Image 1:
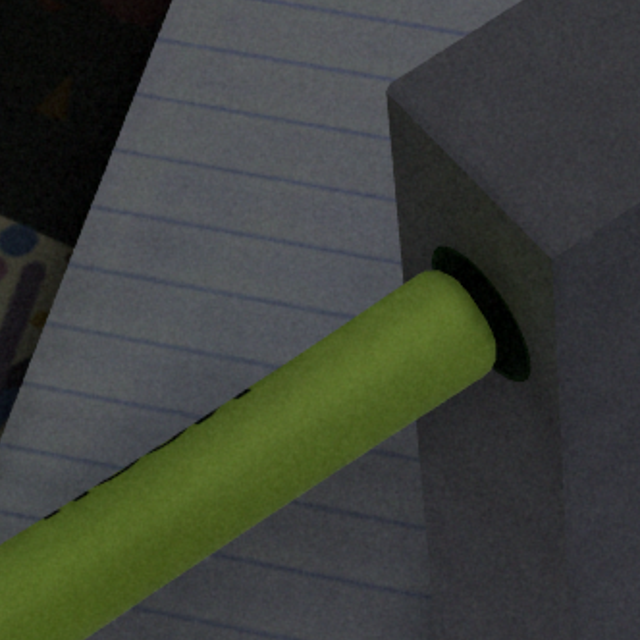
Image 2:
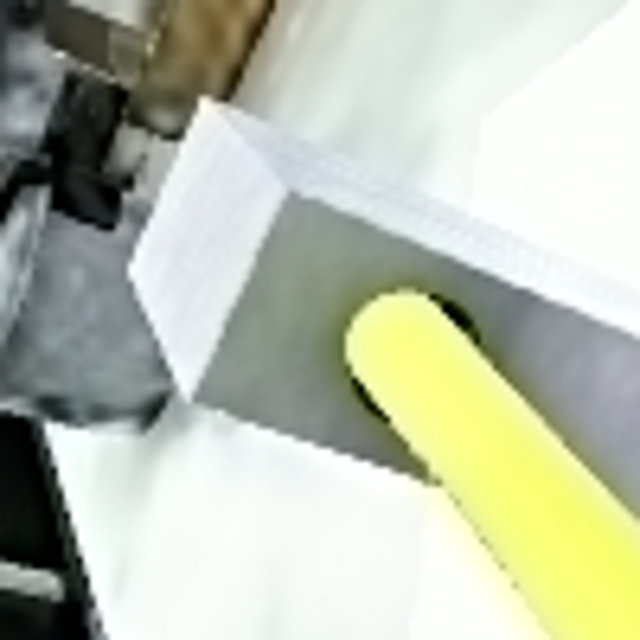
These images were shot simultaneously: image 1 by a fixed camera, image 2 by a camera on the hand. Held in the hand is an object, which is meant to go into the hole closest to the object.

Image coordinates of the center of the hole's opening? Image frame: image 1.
(481, 314)
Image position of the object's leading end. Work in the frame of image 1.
(473, 311)
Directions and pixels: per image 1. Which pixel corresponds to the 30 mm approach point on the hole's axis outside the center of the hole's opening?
(216, 487)
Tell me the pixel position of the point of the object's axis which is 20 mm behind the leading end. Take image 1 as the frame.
(289, 430)
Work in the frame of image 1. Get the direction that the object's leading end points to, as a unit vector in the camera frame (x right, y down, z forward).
[0.83, -0.53, 0.19]
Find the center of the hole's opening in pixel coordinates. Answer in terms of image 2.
(416, 360)
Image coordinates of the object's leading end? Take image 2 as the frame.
(390, 333)
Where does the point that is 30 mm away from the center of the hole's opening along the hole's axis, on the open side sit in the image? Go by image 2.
(518, 479)
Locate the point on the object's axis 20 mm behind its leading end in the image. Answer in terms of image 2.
(467, 427)
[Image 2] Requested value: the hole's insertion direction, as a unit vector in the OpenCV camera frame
[-0.30, -0.39, 0.87]
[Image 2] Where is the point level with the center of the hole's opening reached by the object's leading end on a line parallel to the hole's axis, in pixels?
(384, 325)
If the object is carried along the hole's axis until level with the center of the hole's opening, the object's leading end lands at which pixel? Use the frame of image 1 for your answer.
(494, 297)
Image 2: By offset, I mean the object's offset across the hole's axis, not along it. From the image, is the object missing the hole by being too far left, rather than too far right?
Yes
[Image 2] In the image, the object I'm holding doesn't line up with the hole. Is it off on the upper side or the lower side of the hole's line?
upper
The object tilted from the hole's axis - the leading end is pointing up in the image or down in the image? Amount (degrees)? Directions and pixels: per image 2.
7° up
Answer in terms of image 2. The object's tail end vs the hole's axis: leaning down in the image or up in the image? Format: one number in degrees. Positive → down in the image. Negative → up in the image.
7
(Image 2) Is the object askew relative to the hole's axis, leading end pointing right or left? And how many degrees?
4° left
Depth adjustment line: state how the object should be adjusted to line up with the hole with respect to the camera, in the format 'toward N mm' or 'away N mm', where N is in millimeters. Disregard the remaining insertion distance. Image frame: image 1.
away 6 mm
